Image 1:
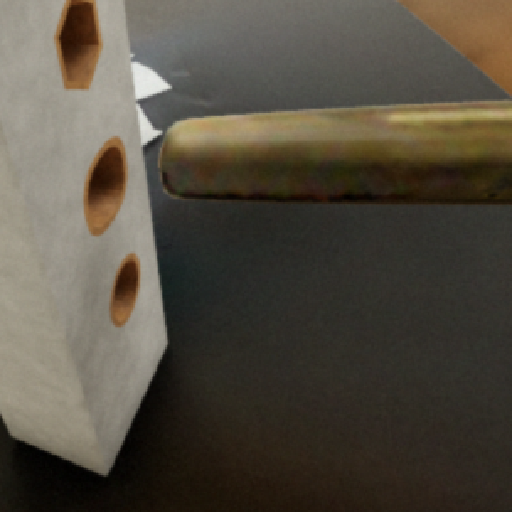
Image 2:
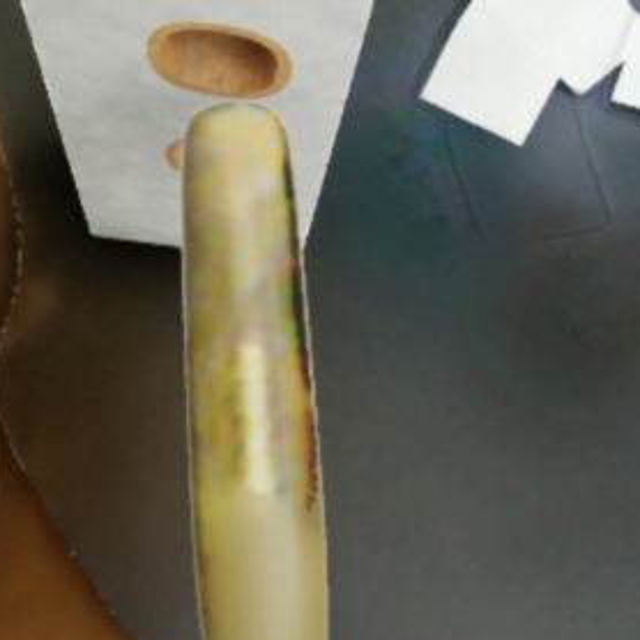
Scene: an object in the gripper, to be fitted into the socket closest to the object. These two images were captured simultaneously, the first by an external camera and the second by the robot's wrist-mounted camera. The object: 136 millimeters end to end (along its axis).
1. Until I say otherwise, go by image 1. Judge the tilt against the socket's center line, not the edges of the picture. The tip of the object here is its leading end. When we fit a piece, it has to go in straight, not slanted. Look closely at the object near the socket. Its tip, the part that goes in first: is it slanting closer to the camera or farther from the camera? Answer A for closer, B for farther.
A
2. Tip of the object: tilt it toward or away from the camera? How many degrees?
Away, 7°
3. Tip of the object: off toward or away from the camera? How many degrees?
Toward, 7°
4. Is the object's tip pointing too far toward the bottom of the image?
Yes
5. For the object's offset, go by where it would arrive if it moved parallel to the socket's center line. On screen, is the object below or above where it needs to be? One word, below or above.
above
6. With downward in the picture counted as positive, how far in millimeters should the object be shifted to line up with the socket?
+5 mm
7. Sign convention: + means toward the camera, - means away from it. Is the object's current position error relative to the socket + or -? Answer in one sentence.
The error is +.
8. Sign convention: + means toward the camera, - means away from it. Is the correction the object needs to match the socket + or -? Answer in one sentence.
The correction is -.
